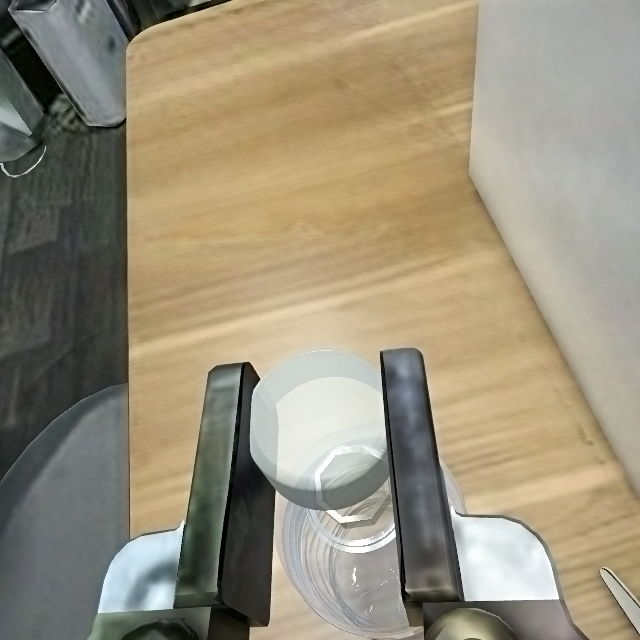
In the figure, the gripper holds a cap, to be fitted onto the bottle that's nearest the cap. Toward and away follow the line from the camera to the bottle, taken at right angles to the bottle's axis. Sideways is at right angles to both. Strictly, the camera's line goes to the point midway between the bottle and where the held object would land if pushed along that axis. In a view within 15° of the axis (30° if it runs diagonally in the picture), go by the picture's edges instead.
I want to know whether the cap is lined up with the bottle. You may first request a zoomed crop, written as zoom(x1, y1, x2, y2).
zoom(160, 300, 490, 630)
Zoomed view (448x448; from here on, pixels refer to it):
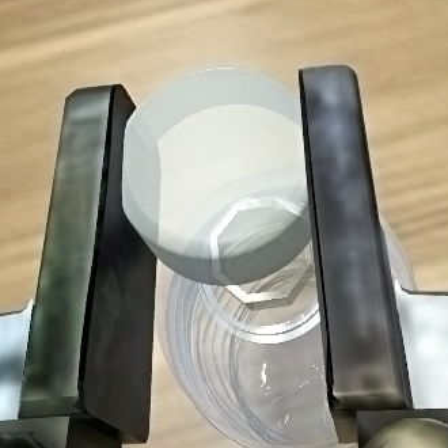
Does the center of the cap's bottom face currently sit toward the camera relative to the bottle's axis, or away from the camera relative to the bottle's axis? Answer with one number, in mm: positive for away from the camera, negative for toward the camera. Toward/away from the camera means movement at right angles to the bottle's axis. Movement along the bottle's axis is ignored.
-5.8
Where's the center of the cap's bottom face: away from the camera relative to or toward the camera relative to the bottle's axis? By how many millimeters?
5.8 mm toward
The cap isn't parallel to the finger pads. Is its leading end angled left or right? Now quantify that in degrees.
1 deg right
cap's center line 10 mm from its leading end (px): (215, 153)
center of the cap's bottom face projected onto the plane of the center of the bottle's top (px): (273, 276)
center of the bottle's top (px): (259, 249)
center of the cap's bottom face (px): (229, 188)
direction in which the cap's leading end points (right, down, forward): [0.18, 0.59, 0.79]
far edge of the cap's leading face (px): (192, 114)
